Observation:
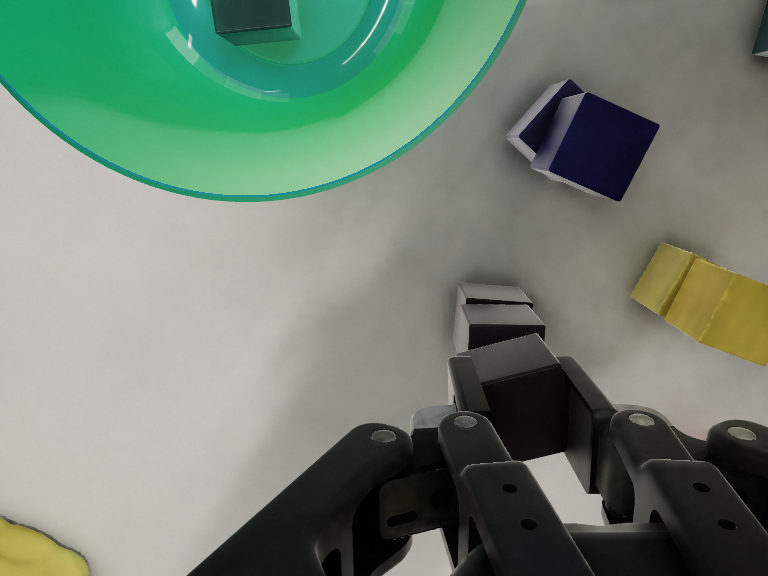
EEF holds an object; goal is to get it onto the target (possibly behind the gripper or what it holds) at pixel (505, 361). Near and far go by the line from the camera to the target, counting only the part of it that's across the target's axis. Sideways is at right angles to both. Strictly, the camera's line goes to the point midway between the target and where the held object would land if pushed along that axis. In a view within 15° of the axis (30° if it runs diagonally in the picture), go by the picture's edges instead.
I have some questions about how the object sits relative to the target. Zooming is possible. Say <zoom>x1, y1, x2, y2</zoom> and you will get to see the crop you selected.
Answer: <zoom>410, 250, 610, 450</zoom>
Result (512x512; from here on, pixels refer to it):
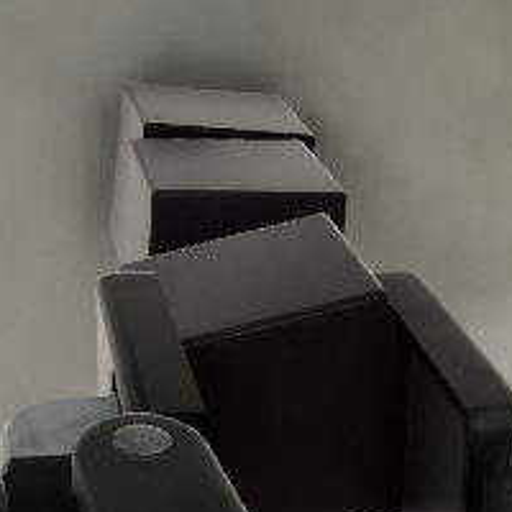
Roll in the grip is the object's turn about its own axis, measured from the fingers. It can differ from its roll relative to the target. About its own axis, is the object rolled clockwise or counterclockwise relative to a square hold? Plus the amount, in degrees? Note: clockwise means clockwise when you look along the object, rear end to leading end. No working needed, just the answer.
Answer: counterclockwise, 14.8°
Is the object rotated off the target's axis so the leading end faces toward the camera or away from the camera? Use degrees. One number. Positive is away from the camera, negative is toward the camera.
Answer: 0.3
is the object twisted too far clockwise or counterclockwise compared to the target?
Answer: counterclockwise
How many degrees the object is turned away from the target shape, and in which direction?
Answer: 16.0° counterclockwise
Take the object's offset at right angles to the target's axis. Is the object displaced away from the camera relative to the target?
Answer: No
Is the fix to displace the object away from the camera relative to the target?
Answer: Yes
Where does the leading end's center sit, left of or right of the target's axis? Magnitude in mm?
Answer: left, 2.9 mm
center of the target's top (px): [245, 284]
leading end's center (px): [243, 333]
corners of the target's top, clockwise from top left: [151, 190], [350, 192], [335, 375], [143, 372]
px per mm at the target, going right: 7.6
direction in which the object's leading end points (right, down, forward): [0.01, -0.24, 0.97]
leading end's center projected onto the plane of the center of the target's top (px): [218, 280]
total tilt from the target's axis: 0.3°
